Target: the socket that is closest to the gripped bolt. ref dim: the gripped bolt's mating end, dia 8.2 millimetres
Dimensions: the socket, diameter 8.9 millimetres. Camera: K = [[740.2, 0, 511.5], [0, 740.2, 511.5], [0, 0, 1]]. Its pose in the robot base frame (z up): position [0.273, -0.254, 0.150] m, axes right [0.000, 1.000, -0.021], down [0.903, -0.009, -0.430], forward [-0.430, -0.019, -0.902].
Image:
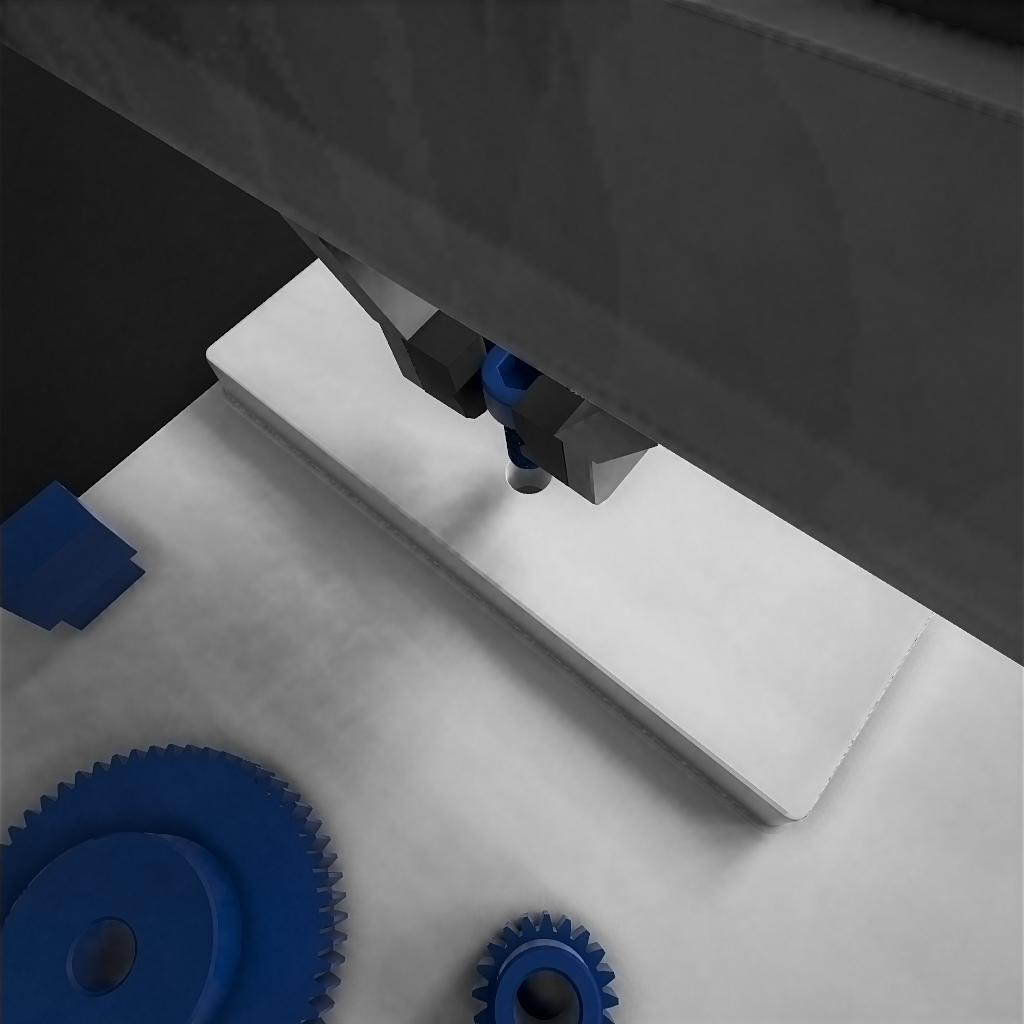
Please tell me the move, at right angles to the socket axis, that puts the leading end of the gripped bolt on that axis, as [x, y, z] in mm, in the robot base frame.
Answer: [-0.4, -0.2, 0.0]
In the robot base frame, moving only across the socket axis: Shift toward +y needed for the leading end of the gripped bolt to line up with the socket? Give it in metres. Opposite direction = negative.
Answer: 0.000
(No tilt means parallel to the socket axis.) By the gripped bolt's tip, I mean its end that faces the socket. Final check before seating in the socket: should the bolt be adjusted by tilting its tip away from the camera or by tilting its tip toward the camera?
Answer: It should be adjusted by tilting its tip 3.6° toward the camera.
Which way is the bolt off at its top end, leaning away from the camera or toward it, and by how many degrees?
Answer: Toward the camera, 3.6°
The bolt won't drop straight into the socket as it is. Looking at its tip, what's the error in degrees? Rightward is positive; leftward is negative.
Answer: +2.6°
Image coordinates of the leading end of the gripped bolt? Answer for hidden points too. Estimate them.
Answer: [529, 451]
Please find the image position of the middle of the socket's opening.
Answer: [528, 473]
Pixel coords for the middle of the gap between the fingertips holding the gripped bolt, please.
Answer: [530, 414]
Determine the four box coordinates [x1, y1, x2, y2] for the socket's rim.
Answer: [506, 453, 551, 493]
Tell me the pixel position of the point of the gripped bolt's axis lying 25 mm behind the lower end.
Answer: [522, 380]
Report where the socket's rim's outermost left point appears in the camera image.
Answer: [506, 473]
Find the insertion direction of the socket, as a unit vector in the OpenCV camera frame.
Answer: [0.02, 0.43, 0.90]
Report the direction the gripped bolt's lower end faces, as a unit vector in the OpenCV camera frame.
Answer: [0.07, 0.37, 0.93]
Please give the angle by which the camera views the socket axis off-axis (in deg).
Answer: 28.5 deg
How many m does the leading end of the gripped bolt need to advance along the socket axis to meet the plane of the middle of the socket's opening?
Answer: 0.009 m
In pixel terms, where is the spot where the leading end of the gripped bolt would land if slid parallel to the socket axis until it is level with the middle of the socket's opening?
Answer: [529, 474]
